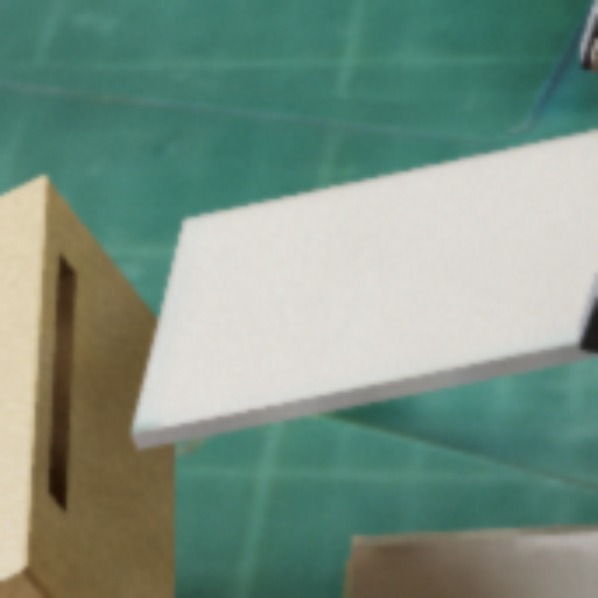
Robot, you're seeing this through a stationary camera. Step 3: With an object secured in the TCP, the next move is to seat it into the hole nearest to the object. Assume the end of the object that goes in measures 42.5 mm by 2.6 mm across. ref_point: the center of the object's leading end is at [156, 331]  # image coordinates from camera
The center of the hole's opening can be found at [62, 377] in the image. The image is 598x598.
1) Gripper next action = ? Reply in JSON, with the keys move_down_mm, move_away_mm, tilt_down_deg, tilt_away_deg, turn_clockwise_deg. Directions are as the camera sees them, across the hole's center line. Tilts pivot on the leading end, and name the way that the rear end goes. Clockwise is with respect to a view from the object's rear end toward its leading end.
{"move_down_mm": 0.4, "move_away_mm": -5.2, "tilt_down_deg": -12, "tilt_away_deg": -2, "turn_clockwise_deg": -6}
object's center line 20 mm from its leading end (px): [321, 296]
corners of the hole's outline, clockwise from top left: [58, 250], [76, 272], [66, 513], [47, 490]
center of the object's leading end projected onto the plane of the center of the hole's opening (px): [75, 367]
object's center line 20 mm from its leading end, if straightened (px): [308, 263]
